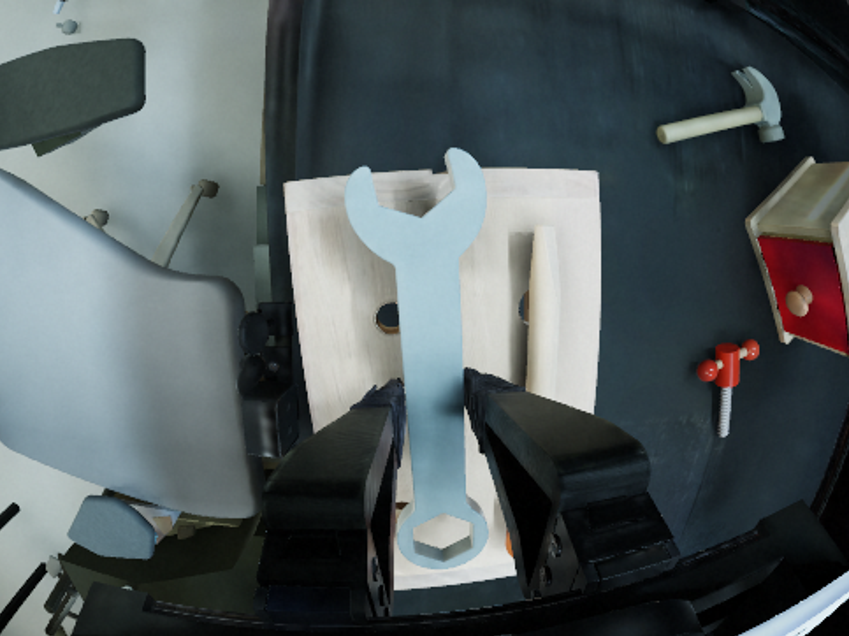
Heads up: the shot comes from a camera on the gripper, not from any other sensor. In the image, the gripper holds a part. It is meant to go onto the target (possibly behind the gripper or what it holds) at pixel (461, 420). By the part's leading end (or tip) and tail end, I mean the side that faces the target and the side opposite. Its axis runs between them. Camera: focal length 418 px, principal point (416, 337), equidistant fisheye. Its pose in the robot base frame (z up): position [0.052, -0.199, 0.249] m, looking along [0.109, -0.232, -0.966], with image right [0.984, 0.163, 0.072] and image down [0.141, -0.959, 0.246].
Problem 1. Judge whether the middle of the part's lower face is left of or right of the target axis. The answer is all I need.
left
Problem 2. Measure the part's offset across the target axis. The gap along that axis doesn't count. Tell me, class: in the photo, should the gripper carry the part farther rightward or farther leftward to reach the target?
It should carry it farther rightward.
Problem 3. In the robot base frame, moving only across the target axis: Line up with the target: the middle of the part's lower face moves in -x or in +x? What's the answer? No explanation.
+x
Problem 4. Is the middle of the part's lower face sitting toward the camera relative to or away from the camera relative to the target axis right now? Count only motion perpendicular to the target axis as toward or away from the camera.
toward
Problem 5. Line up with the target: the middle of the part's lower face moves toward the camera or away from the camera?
away
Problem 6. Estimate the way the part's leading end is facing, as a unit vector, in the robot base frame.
[0.03, 0.01, -1.00]
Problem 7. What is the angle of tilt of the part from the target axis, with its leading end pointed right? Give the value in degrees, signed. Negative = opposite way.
+1
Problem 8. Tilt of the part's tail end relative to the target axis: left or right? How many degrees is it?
left, 1°
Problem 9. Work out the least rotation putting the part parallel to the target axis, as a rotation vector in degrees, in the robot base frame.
[0, 1, 0]
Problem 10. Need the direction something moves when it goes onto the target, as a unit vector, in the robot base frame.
[0.00, 0.00, -1.00]
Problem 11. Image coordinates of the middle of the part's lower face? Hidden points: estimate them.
(435, 390)
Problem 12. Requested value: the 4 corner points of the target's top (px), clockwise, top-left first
(281, 181), (599, 170), (571, 563), (347, 593)
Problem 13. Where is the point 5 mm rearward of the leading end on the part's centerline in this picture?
(436, 395)
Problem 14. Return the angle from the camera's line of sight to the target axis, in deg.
28°
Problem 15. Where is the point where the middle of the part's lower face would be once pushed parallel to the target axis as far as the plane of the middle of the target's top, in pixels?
(429, 371)
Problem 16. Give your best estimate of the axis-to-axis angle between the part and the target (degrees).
2°
